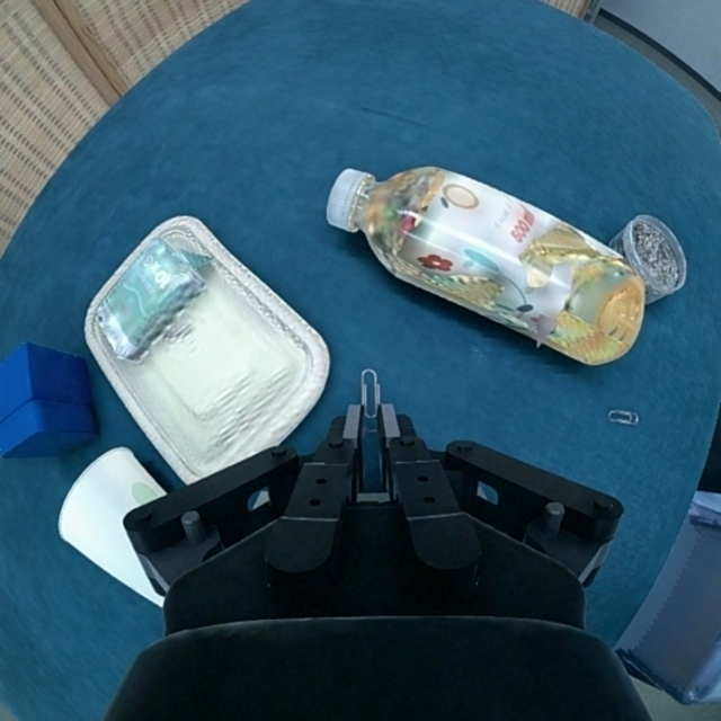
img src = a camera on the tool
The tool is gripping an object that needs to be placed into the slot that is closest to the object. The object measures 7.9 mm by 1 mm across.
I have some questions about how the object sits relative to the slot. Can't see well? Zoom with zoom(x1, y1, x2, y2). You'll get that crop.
zoom(290, 360, 490, 560)
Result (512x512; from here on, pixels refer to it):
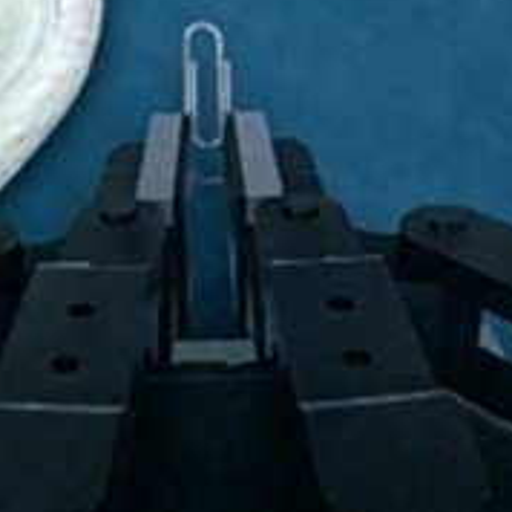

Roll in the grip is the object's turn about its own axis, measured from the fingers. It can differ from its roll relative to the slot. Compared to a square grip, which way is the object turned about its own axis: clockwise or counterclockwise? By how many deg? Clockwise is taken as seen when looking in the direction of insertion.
Can't tell exactly from this view: somewhere between 11 degrees clockwise and 17 degrees counterclockwise. I'd look again from closer, or from another side.

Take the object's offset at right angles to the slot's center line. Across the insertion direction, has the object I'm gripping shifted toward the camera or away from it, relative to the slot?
It has shifted away from the camera.

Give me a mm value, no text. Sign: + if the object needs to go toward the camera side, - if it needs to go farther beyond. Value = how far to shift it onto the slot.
7.8

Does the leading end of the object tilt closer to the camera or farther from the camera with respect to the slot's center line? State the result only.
Closer

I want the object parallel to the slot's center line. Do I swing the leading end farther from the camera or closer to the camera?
Farther

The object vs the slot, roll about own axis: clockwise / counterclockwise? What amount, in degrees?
Can't tell exactly from this view: probably between 11 degrees clockwise and 18 degrees counterclockwise. A closer look or another angle would help.

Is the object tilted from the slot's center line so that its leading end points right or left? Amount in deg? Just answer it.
0 degrees

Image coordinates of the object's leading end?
[209, 185]

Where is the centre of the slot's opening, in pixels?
[201, 364]

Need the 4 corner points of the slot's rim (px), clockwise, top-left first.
[176, 361], [227, 360], [227, 367], [176, 368]

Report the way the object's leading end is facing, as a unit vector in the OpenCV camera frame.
[0.03, 1.00, -0.02]

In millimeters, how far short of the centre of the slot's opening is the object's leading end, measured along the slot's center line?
32.8 mm

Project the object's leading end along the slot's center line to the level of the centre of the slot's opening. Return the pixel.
[212, 341]
